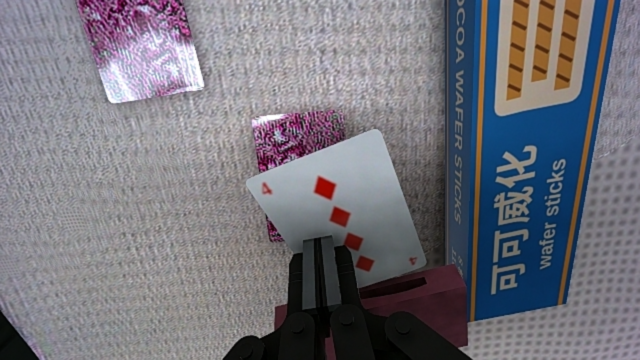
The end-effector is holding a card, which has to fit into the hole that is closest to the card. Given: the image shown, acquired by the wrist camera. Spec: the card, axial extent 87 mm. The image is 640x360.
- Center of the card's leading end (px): [375, 282]
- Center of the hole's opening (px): [368, 294]
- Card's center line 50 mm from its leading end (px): [342, 219]
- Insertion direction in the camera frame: [0.27, 0.77, 0.58]
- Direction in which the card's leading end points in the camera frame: [0.39, 0.73, 0.56]
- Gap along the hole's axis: 5.3 mm
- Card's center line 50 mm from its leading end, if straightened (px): [356, 214]
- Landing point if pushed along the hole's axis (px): [377, 288]
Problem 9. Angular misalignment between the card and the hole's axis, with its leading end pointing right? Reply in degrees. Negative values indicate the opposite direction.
8
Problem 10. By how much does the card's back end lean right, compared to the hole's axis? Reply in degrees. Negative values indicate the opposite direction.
-8
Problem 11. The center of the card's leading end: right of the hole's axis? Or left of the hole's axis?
Right
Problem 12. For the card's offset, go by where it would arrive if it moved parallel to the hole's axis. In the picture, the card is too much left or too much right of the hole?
Too much right
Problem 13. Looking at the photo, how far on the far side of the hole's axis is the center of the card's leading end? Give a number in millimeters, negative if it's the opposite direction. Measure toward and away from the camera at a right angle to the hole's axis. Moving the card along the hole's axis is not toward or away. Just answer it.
2.5
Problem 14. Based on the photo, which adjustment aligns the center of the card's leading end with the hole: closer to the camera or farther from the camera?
Closer
